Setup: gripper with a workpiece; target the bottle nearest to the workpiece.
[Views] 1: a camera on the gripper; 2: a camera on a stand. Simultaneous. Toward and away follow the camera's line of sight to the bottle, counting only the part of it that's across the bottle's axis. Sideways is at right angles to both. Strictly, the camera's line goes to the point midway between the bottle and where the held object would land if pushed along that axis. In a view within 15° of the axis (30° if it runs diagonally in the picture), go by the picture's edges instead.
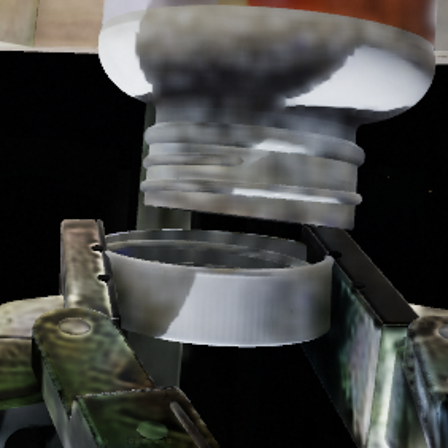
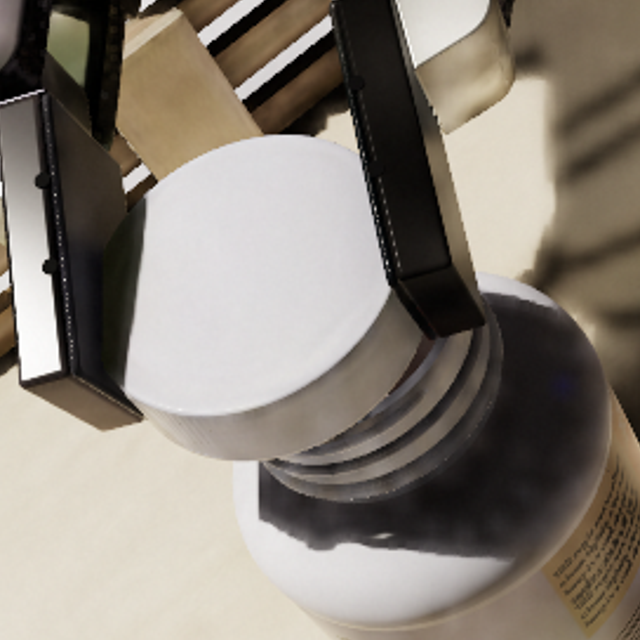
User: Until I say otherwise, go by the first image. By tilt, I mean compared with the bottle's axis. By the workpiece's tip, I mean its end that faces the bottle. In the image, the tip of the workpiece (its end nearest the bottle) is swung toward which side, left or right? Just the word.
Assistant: left
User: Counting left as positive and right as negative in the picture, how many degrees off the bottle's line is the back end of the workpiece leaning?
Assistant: -3.8°
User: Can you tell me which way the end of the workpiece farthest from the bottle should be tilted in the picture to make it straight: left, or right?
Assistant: Left
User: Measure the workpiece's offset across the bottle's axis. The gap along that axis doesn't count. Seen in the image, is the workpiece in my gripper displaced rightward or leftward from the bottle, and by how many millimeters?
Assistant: Leftward, 5.4 mm
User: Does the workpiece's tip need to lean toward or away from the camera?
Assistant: It needs to lean away from the camera.
